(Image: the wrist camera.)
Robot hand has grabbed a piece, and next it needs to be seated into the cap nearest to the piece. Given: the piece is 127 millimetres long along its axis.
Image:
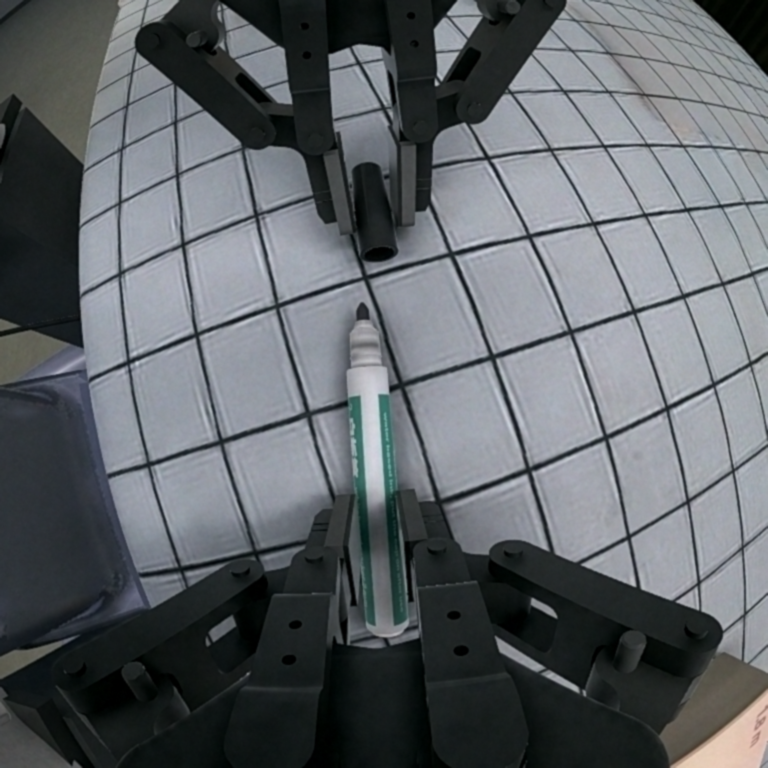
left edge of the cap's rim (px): (364, 256)
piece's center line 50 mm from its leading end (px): (371, 435)
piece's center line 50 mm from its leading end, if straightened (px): (379, 434)

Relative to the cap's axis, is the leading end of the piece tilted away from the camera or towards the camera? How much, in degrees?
towards, 1 degree
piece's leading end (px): (362, 302)

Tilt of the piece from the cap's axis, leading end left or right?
right

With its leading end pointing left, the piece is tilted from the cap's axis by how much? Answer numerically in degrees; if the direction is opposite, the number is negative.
-3
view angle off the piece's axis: 71 degrees
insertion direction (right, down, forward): [-0.14, -0.98, 0.14]
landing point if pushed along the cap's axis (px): (356, 256)
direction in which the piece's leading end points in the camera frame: [-0.08, -0.99, 0.13]
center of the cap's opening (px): (379, 254)
